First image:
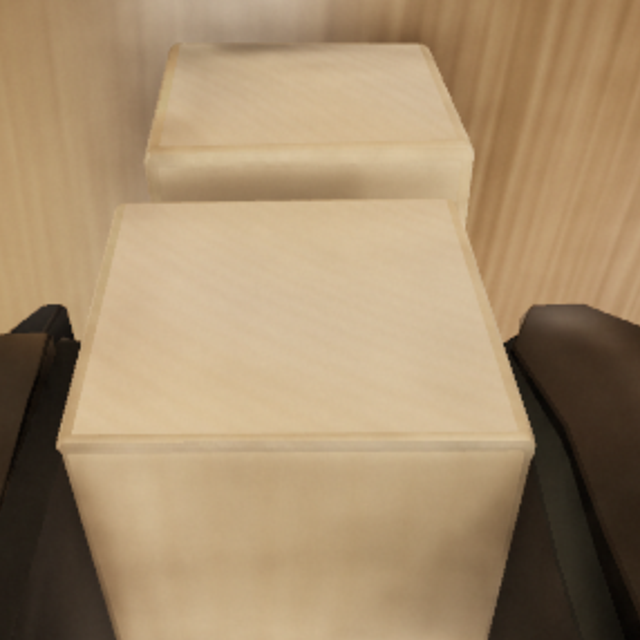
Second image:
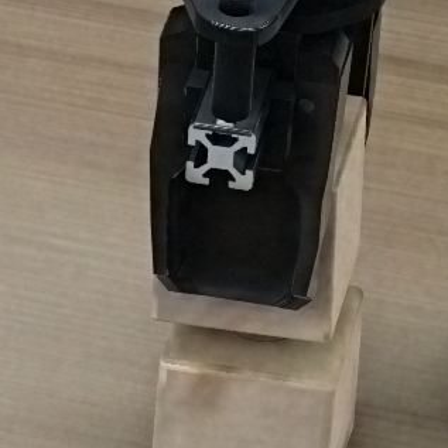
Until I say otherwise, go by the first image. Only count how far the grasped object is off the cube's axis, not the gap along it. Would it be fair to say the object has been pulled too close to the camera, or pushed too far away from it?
pushed
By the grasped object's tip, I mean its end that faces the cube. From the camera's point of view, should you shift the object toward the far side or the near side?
The near side
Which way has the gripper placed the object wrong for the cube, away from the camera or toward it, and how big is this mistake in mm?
Away from the camera, 1.8 mm.
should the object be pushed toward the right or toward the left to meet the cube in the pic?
toward the right
